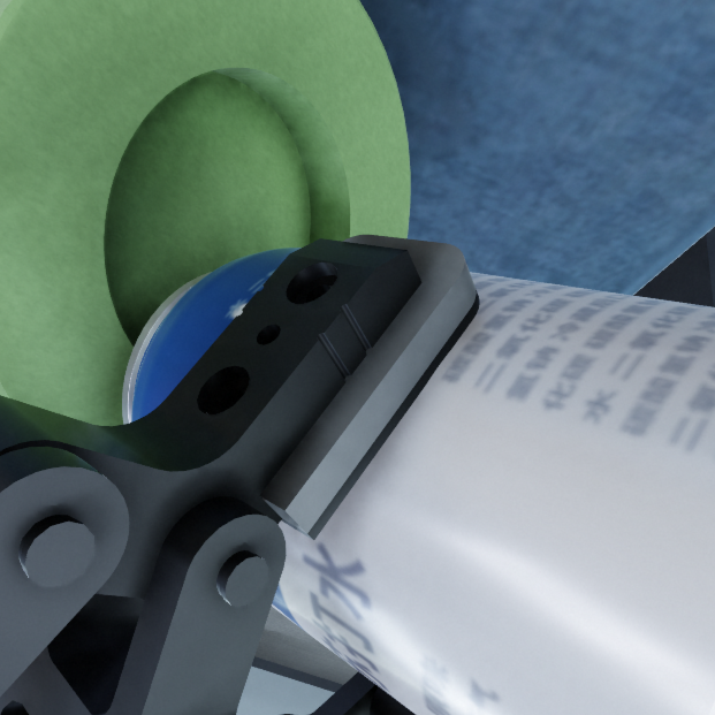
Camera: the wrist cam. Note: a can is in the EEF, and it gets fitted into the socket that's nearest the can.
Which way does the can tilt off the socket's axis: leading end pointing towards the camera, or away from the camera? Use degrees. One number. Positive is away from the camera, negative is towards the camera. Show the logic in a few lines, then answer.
If it were straight, the can would be seen about 44° from end-on
It's seen about 40° from end-on
Its rear end leans 44 - 40 = 4° towards the camera, so its leading end points away from the camera
So: 4
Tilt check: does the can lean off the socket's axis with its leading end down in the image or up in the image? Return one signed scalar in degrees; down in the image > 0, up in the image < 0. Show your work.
Leading end at (230, 388)
50 mm back along its center line: (404, 460)
If it were straight, that would be at (411, 470)
The difference has a component of 8.6 px up in the image
At about 5.73 px/mm, that's 8.6 / 5.73 = 1.5 mm
Its rear end leans asin(1.5 / 50) = 2° that way, so its leading end points down in the image
So: 2
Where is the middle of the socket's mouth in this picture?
(247, 245)
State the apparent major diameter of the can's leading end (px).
238
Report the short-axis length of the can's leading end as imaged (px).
184
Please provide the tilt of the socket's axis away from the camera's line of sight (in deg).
41
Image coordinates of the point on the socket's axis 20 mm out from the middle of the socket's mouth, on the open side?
(312, 260)
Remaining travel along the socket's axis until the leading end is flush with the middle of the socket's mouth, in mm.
4.9 mm
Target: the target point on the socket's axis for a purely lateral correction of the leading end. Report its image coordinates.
(261, 248)
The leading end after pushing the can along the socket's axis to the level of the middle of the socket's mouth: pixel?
(216, 381)
